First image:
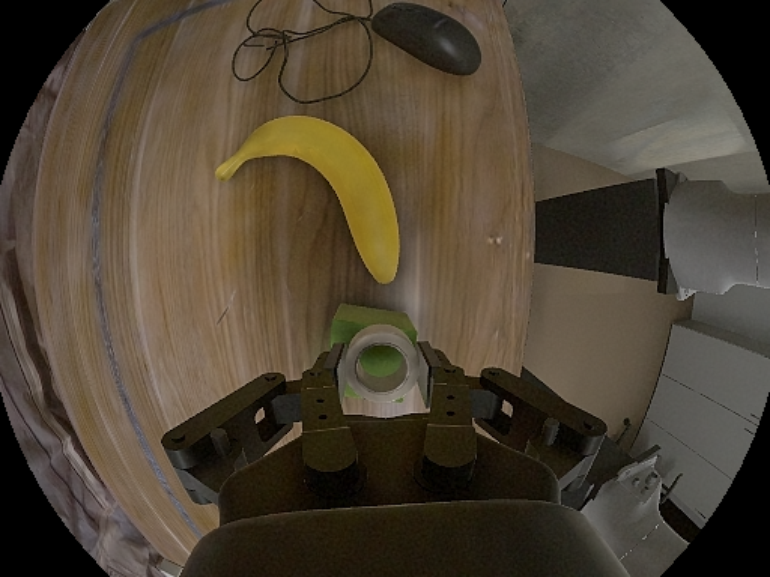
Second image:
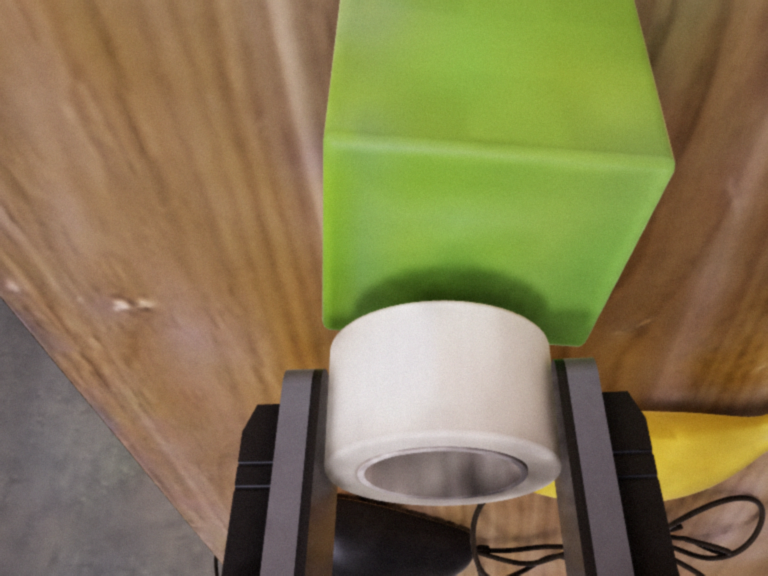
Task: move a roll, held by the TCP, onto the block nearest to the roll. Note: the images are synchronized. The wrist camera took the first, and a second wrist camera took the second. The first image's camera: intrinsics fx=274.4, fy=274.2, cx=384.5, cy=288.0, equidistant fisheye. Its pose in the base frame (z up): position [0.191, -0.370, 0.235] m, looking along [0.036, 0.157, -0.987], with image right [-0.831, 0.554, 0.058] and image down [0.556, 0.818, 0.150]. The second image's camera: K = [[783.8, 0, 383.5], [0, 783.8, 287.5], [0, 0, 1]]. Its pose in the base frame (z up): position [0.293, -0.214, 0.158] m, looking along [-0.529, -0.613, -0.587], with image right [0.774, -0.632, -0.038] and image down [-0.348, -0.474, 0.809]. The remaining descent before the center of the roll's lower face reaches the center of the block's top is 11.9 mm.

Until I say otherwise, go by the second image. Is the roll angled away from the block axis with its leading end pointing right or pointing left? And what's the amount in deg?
1 degree left
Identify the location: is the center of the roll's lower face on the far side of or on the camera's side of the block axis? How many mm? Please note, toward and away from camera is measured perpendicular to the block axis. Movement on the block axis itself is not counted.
11.2 mm to the far side
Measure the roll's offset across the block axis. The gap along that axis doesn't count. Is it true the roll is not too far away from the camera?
No
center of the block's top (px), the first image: (369, 365)
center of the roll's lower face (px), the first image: (380, 356)
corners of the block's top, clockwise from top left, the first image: (332, 319), (418, 331), (403, 403), (324, 393)
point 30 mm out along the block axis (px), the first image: (369, 387)
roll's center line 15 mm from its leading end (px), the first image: (381, 364)
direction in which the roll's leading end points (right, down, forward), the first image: [-0.04, -0.05, 1.00]
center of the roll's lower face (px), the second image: (438, 352)
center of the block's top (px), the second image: (474, 262)
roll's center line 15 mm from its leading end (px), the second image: (440, 430)
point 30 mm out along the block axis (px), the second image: (480, 413)
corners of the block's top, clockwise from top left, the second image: (322, 140), (681, 167), (584, 350), (321, 332)
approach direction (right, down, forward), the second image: [0.04, -0.81, 0.59]
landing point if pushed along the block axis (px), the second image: (438, 299)
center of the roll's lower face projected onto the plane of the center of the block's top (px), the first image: (380, 349)
